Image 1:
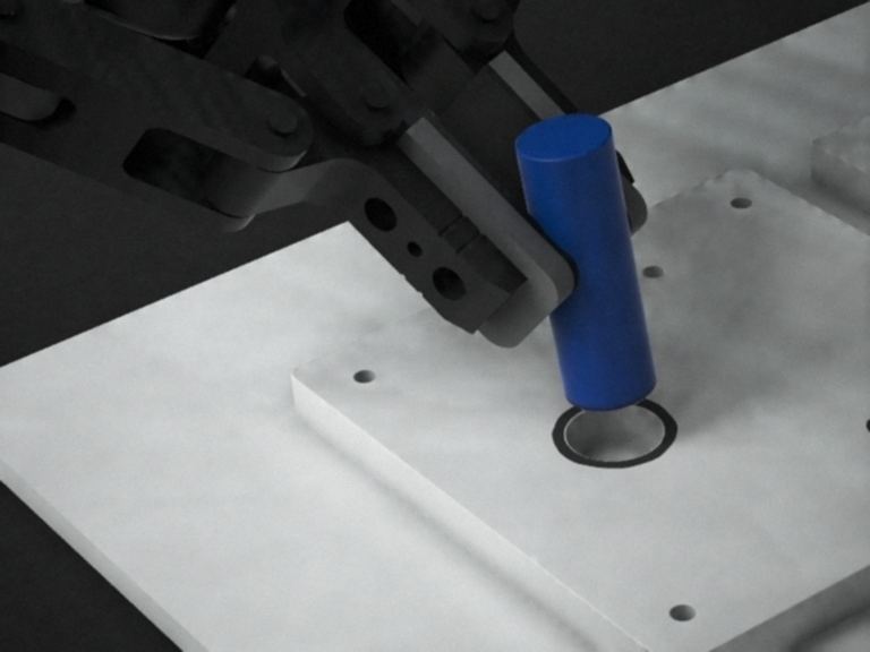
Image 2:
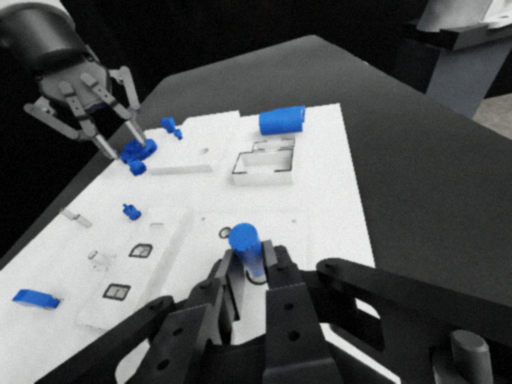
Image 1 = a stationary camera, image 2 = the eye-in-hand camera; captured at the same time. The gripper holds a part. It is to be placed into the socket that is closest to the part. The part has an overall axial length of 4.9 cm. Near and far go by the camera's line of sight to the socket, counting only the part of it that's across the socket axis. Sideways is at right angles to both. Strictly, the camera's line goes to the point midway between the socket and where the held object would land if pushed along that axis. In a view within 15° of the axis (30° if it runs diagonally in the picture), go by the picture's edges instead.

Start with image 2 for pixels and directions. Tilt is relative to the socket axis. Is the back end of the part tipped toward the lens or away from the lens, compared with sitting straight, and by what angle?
Toward the lens, 7.6°
